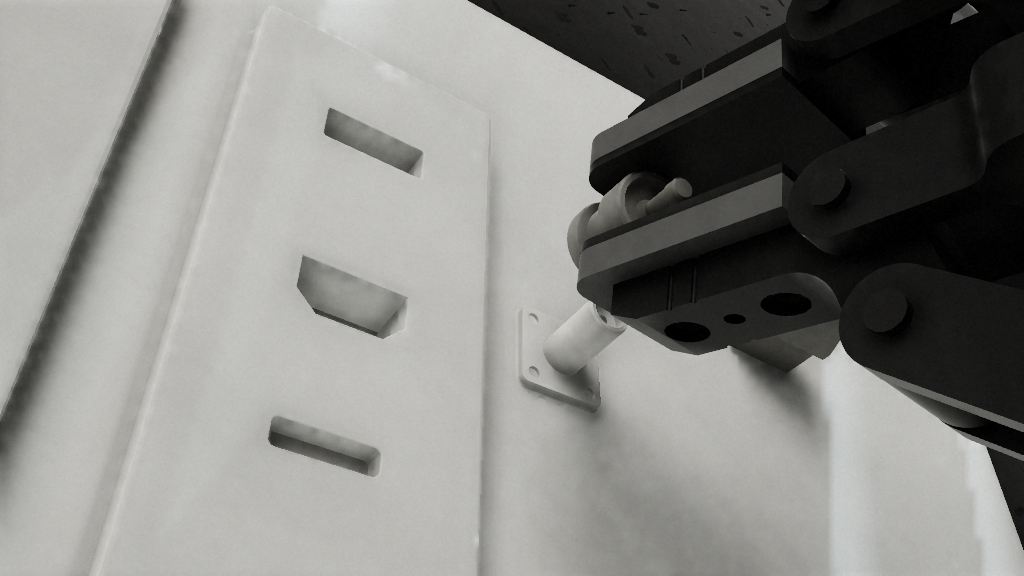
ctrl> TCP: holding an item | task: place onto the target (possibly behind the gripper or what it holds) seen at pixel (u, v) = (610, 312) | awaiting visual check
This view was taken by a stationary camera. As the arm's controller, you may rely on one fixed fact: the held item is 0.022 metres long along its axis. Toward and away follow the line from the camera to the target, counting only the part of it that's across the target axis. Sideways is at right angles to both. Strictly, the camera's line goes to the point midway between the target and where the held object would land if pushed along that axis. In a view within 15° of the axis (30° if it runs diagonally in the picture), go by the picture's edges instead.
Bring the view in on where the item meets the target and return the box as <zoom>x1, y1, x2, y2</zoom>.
<zoom>460, 50, 810, 400</zoom>
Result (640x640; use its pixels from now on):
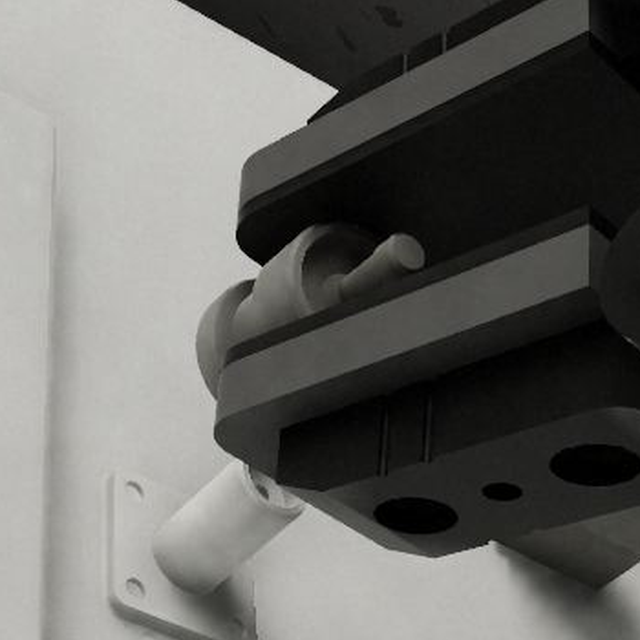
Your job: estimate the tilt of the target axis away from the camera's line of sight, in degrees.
54°
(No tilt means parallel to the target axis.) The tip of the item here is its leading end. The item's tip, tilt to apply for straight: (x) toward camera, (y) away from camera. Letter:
x
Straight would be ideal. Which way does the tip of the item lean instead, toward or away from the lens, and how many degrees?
Away from the lens, 15°
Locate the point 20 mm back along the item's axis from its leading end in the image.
(393, 264)
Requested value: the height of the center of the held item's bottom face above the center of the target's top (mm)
13 mm
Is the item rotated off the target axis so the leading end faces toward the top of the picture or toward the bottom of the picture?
Up
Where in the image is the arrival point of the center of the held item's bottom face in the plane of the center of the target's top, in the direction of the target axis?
(181, 445)
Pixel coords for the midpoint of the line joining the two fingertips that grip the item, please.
(359, 323)
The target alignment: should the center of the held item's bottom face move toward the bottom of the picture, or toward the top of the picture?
Down
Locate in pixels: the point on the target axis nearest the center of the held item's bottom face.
(360, 404)
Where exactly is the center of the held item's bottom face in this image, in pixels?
(265, 365)
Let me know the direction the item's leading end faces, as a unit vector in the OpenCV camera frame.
[-0.44, 0.38, 0.81]
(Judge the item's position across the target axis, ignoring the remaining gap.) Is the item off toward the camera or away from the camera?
toward the camera
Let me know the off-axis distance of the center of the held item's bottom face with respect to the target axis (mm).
11 mm
